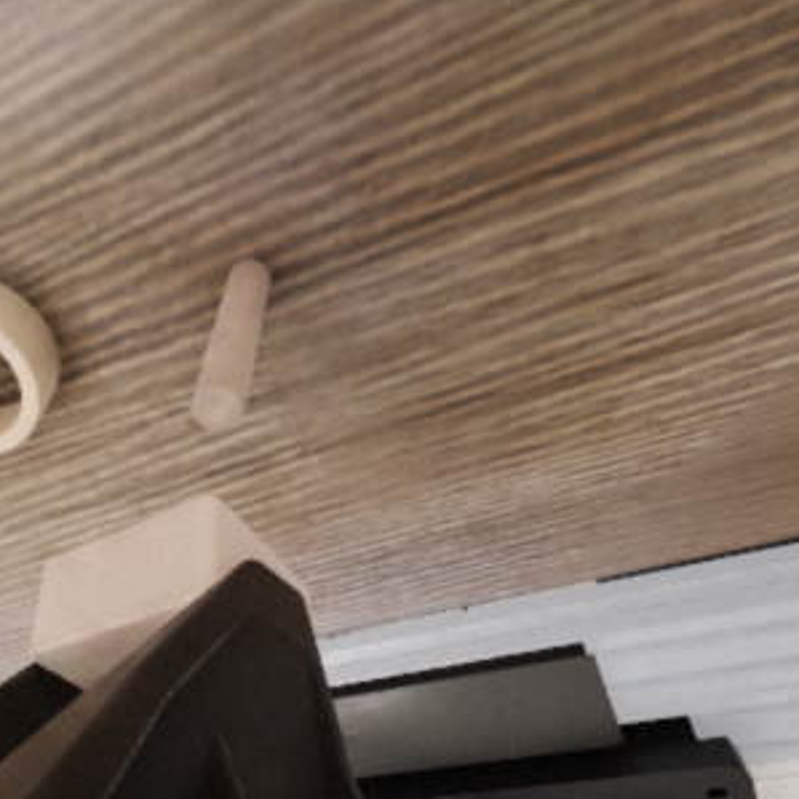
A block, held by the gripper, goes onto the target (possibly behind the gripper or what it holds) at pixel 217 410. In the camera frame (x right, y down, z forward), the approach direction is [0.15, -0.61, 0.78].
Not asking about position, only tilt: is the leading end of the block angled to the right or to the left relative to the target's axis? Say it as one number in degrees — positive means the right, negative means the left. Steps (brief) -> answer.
Leading end at (180, 576)
10 mm back along its center line: (178, 636)
If it were straight, that would be at (168, 628)
The difference has a component of 11.6 px to the right
At about 7.07 px/mm, that's 11.6 / 7.07 = 1.6 mm
Its back end leans asin(1.6 / 10) = 9° that way, so its leading end points to the left
Answer: -9
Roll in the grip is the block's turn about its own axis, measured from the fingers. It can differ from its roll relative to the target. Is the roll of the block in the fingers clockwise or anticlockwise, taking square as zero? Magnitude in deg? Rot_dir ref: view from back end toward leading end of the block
clockwise, 6 deg
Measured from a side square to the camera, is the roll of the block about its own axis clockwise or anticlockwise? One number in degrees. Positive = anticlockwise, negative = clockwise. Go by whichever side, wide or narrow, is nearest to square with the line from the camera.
35
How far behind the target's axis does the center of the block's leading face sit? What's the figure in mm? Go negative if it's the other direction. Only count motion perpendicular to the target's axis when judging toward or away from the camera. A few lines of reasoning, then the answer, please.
Leading end at (180, 576), target at (217, 410)
Gap along the axis ≈ 22.6 mm
Pushed straight on, it lands at (203, 480)
Its miss has a component of 71.9 px away from the viewer
Scale that way ≈ 4.68 px/mm
Offset = 71.9 / 4.68 = 15.4 mm
Answer: 15.4
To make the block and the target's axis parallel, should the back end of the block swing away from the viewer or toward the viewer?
toward
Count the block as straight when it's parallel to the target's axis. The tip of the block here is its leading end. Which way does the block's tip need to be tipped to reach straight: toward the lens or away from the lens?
Away from the lens, by 8°.
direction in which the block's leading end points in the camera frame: [0.01, -0.74, 0.67]
